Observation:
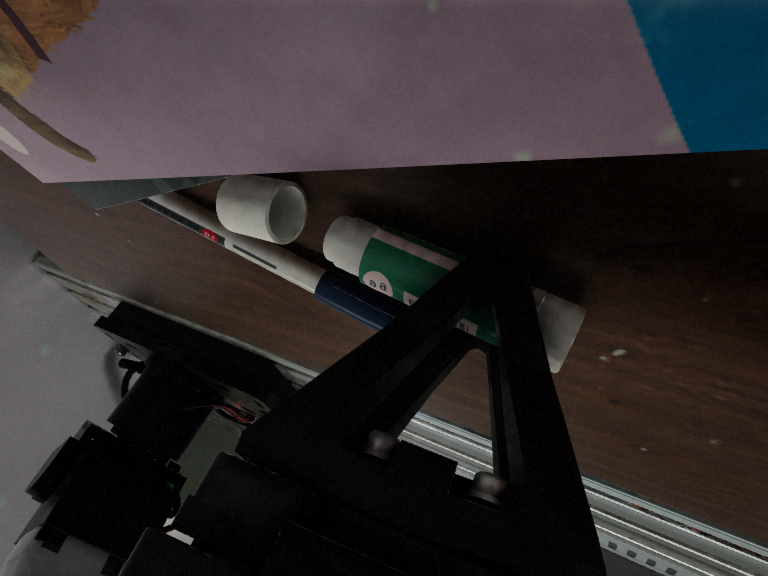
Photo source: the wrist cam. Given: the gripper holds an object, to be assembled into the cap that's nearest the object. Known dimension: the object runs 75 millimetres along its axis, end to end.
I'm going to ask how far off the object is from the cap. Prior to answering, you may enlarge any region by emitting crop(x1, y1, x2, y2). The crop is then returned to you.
crop(260, 150, 490, 380)
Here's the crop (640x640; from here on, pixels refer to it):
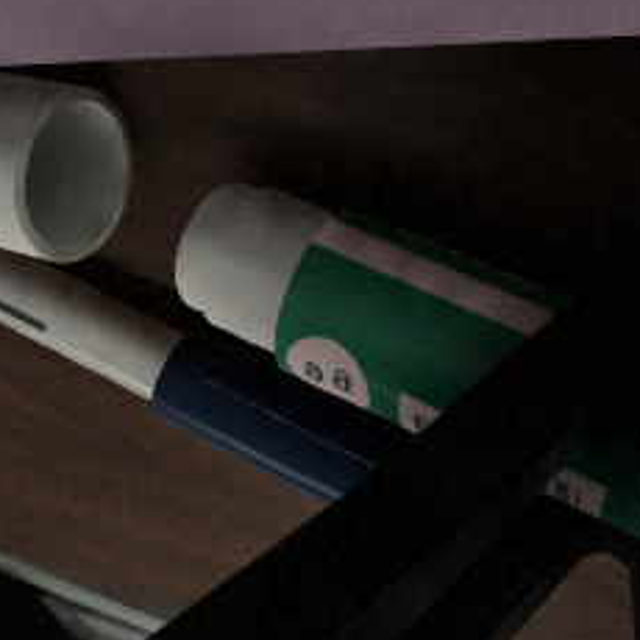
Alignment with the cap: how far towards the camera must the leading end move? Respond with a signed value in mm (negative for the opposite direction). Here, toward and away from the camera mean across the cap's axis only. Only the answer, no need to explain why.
8.5
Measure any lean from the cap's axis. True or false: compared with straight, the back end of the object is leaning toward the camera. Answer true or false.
false
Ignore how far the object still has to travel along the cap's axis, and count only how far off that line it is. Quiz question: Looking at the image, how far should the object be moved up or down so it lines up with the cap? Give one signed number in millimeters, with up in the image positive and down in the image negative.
+3.8 mm
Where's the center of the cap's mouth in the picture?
[77, 176]
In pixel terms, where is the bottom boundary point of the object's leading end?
[185, 303]
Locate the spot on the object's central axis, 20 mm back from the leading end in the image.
[365, 310]
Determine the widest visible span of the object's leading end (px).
134
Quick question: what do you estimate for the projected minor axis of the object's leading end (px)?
58
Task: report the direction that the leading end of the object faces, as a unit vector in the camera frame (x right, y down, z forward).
[-0.86, -0.40, 0.31]
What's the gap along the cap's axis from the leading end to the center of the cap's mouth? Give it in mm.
13.1 mm
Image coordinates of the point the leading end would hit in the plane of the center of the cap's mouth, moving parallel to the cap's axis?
[118, 220]
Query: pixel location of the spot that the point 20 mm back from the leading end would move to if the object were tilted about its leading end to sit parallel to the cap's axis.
[363, 277]
